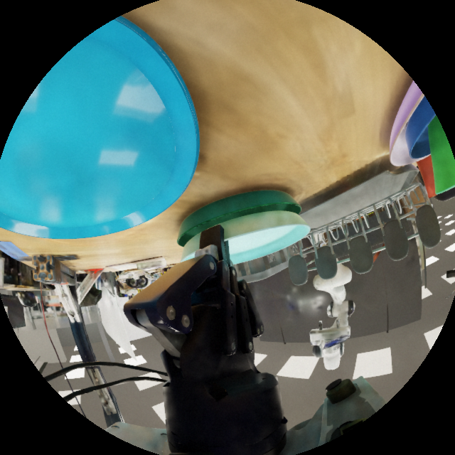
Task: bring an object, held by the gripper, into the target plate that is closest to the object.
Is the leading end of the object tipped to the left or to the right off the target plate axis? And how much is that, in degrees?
0.1° right
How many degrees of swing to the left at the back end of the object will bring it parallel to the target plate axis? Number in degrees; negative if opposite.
-0.1
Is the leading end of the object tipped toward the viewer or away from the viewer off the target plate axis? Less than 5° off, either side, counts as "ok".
away
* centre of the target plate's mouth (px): [240, 230]
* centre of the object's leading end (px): [243, 238]
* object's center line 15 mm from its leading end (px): [245, 248]
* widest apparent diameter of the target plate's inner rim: 126 px
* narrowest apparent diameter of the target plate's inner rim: 28 px
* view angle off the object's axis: 74.9°
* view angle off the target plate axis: 78.6°
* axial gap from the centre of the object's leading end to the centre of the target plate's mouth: 12.3 mm
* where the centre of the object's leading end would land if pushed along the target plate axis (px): [240, 230]
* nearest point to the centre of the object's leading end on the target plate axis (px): [242, 238]
